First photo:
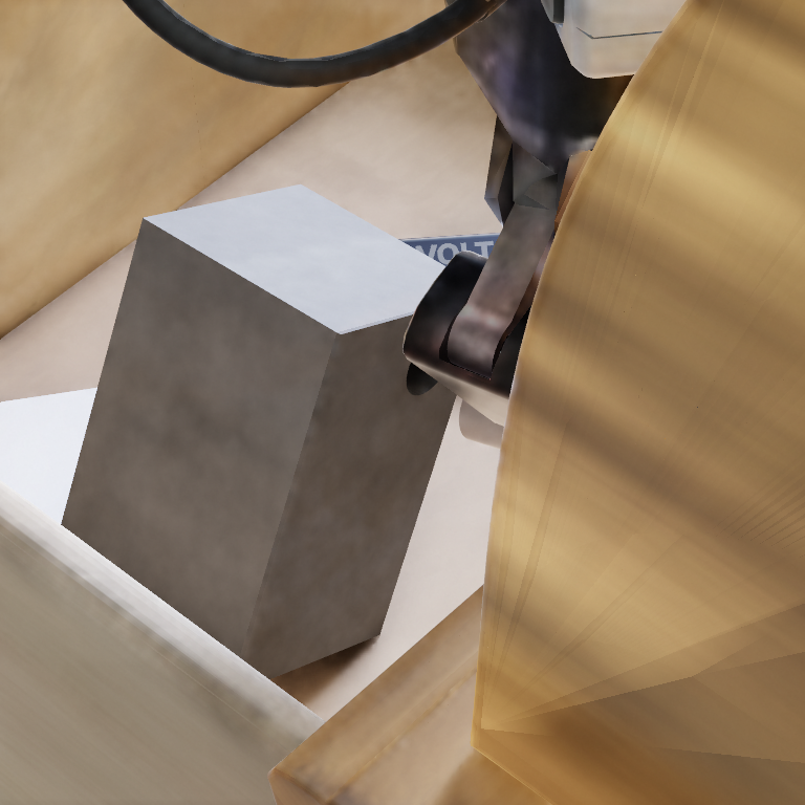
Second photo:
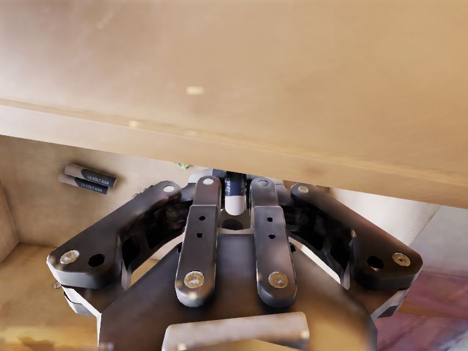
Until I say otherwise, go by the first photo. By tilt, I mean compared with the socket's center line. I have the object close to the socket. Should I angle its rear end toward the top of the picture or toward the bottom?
Bottom
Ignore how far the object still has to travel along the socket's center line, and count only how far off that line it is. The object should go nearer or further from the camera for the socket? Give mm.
Nearer, 4.9 mm.
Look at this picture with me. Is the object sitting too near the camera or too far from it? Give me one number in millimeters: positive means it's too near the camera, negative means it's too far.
-4.9 mm
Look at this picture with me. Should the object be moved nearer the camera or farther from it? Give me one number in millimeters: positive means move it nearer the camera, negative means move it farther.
+4.9 mm
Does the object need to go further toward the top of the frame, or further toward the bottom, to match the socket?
Further toward the top
